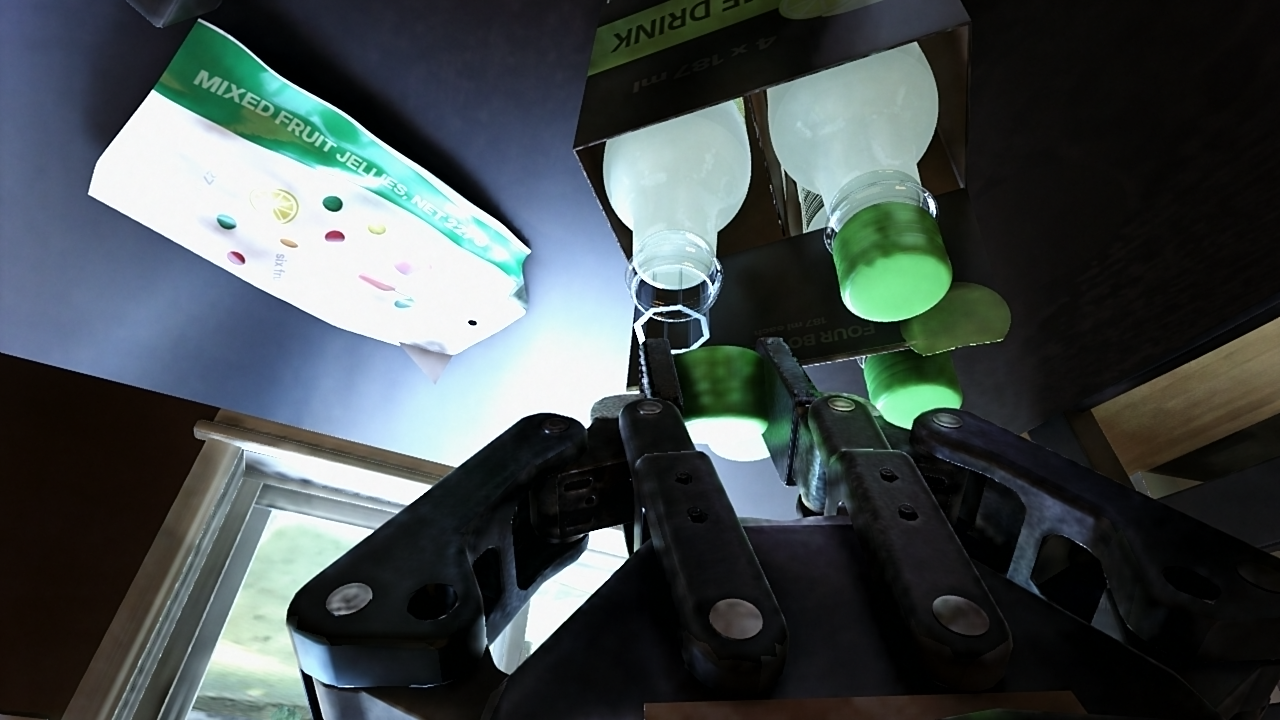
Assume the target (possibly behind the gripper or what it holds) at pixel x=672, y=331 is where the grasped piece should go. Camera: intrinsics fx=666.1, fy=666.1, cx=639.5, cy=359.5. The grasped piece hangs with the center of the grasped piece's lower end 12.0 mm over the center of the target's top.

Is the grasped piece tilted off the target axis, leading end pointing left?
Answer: yes
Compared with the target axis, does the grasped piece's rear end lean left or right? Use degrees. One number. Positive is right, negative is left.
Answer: 3
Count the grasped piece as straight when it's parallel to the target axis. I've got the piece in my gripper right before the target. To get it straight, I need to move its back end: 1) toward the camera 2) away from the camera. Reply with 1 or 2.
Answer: 1
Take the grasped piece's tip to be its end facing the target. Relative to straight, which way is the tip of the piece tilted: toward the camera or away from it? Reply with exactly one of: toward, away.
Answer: toward
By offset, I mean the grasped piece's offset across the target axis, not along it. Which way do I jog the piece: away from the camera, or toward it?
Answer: away
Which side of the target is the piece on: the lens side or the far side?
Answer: the lens side
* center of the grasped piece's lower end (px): [714, 364]
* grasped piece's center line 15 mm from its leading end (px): [718, 421]
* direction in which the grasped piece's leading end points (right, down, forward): [-0.03, -0.93, 0.37]
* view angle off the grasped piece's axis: 69°
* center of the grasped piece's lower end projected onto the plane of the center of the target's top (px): [713, 328]
